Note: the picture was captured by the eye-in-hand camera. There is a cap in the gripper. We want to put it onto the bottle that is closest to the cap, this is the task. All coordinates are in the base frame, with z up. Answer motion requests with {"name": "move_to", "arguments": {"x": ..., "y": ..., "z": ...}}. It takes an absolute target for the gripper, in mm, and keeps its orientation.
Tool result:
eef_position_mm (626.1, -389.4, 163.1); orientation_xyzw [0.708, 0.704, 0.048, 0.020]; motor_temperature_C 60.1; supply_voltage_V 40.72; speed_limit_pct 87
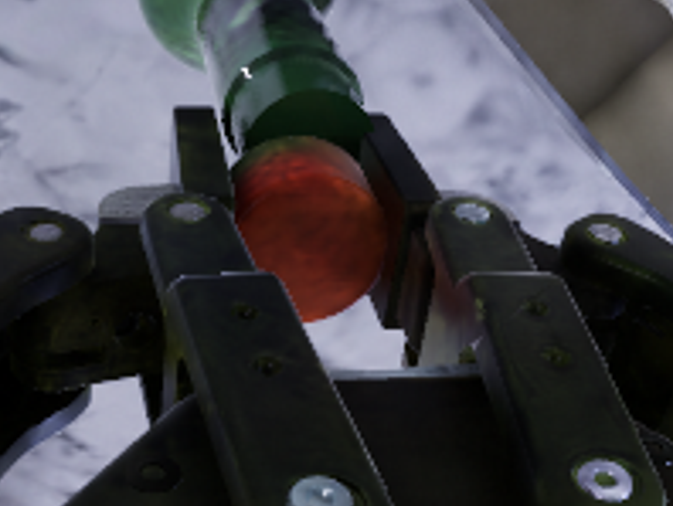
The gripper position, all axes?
(626.1, -389.4, 163.1)
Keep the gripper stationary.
{"name": "move_to", "arguments": {"x": 626.1, "y": -389.4, "z": 163.1}}
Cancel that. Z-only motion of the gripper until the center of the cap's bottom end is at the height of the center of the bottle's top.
{"name": "move_to", "arguments": {"x": 626.1, "y": -389.4, "z": 157.3}}
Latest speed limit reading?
87%
